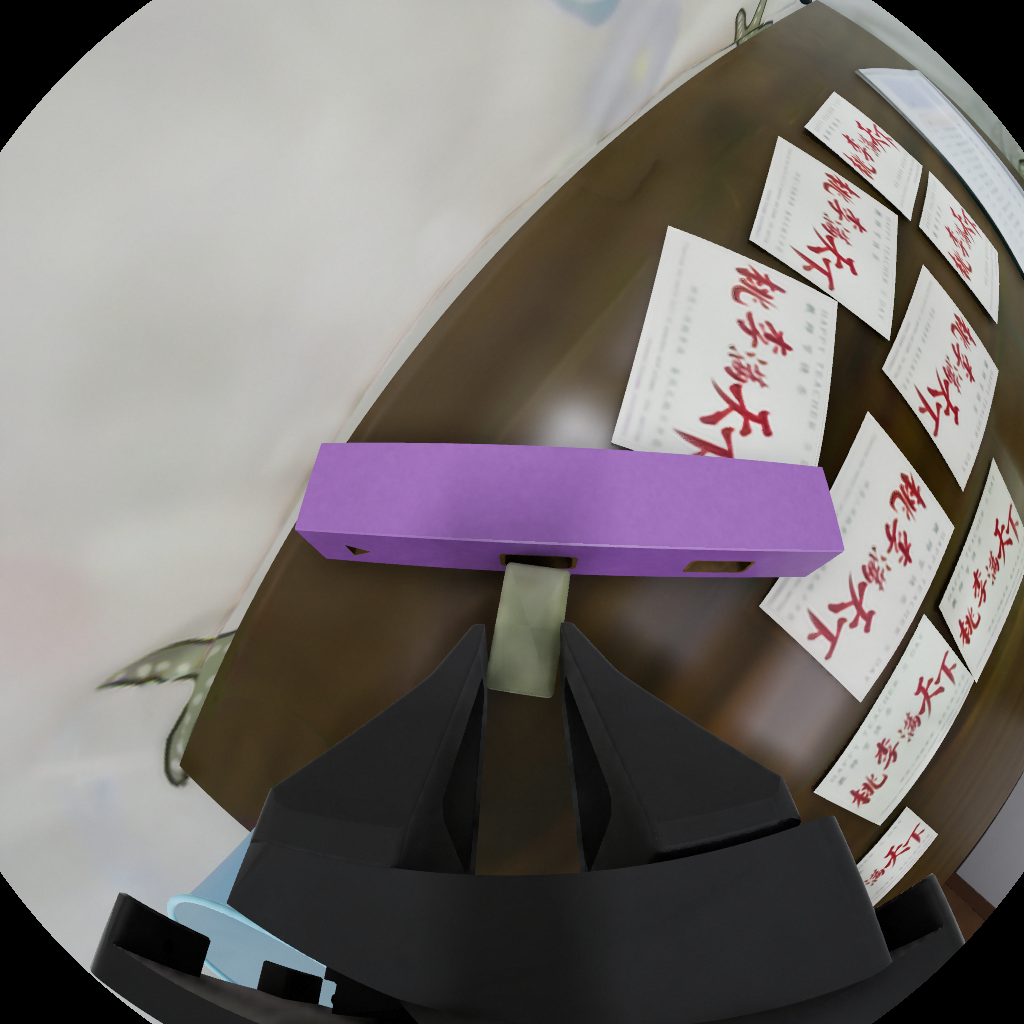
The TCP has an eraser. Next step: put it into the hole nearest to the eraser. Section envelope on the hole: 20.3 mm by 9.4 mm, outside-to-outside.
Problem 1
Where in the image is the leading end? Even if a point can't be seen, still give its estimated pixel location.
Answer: (538, 569)

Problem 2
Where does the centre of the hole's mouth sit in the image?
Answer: (538, 561)

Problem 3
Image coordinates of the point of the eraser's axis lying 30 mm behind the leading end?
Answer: (522, 671)

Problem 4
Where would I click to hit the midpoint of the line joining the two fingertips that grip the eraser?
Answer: (522, 640)

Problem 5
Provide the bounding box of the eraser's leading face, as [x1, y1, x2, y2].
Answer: [506, 560, 571, 577]

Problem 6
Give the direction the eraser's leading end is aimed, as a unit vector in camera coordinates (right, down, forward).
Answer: [0.17, -0.87, 0.46]

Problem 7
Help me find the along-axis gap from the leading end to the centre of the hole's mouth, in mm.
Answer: 3.1 mm

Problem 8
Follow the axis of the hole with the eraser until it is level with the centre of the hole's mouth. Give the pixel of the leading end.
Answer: (539, 559)

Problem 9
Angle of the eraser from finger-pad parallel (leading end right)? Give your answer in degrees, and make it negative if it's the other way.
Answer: 10

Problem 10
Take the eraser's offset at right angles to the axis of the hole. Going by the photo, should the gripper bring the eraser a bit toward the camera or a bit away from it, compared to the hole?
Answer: A bit away from the camera, 2.3 mm.

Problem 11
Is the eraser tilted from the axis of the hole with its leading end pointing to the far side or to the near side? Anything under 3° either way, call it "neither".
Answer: neither
